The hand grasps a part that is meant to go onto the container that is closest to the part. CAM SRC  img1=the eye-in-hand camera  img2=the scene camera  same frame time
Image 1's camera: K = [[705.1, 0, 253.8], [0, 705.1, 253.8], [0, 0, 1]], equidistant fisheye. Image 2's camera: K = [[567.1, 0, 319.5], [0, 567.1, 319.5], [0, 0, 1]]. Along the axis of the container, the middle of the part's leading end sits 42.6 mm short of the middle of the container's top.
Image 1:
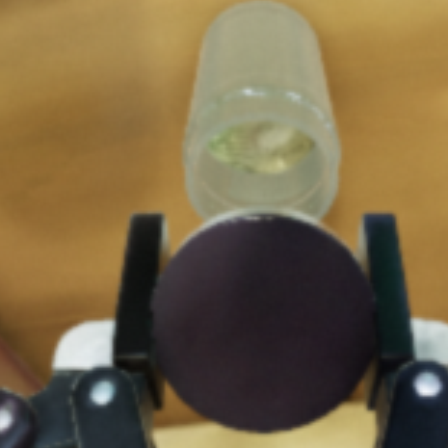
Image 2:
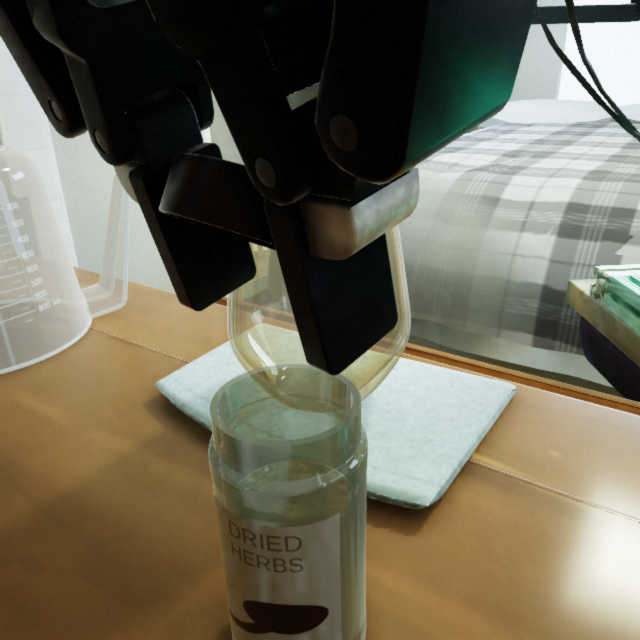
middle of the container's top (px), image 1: [261, 181]
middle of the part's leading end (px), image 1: [263, 312]
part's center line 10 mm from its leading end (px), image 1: [263, 326]
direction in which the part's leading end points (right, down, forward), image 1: [0.02, -0.19, 0.98]
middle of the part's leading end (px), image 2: [259, 242]
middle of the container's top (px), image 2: [285, 400]
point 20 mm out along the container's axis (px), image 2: [281, 329]
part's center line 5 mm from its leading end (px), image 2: [265, 220]
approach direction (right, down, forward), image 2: [0.03, 0.91, 0.41]
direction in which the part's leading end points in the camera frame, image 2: [-0.30, 0.95, 0.07]
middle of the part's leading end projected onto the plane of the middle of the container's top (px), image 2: [271, 408]
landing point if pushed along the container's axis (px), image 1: [262, 198]
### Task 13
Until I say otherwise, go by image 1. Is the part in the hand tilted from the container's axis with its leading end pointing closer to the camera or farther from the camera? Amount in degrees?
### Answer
farther, 27°
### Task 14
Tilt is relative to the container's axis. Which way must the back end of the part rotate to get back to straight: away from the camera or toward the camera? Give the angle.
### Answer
Away from the camera, 27°
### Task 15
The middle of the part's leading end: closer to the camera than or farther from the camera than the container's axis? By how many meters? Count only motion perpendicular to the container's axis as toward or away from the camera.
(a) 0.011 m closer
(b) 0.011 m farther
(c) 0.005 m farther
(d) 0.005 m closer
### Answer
c
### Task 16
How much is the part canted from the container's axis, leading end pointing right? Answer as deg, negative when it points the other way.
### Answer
0
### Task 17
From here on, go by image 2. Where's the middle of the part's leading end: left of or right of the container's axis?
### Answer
left
